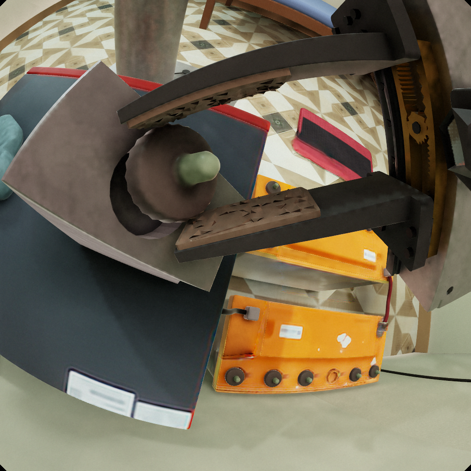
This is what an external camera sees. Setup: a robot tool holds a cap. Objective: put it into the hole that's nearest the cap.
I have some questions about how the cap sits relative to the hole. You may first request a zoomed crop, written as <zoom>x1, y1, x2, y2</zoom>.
<zoom>50, 60, 290, 300</zoom>
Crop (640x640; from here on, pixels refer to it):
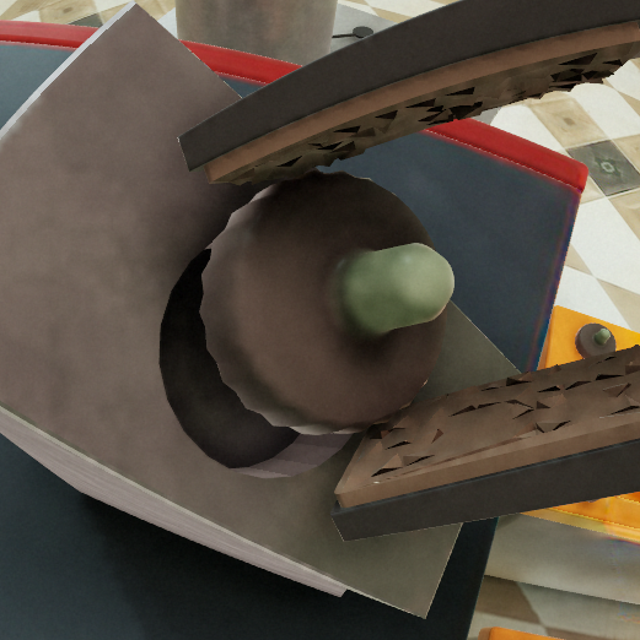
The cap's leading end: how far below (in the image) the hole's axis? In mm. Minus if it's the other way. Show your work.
Leading end at (314, 306), hole at (280, 349)
Gap along the axis ≈ 4.4 mm
Pushed straight in, it lands at (298, 310)
Its miss has a component of 35.7 px toward the top of the picture
Scale that way ≈ 6.86 px/mm
Offset = 35.7 / 6.86 = 5.2 mm
=> -5.2
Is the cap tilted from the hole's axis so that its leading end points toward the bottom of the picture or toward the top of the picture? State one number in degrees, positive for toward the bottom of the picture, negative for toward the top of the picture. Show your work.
Leading end at (314, 306)
20 mm back along its center line: (408, 284)
If it were straight, that would be at (408, 287)
The difference has a component of 2.4 px toward the top of the picture
At about 8.52 px/mm, that's 2.4 / 8.52 = 0.3 mm
Its tail end leans asin(0.3 / 20) = 1° that way, so its leading end points toward the bottom of the picture
=> +1
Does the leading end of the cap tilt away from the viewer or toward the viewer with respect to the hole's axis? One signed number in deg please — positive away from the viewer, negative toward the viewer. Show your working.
Leading end at (314, 306)
20 mm back along its center line: (408, 284)
If it were straight, that would be at (408, 287)
The difference has a component of 0.7 px away from the viewer
At about 6.42 px/mm, that's 0.7 / 6.42 = 0.1 mm
Its tail end leans asin(0.1 / 20) = 0° that way
=> 0
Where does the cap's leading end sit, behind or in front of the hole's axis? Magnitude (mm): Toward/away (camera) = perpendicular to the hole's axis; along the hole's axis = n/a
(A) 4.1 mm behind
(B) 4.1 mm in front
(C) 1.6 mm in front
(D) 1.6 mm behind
A
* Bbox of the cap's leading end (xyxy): [196, 184, 409, 433]
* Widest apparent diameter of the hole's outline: 255 px
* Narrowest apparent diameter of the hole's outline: 219 px
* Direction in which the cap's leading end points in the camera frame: [-0.76, -0.07, 0.64]
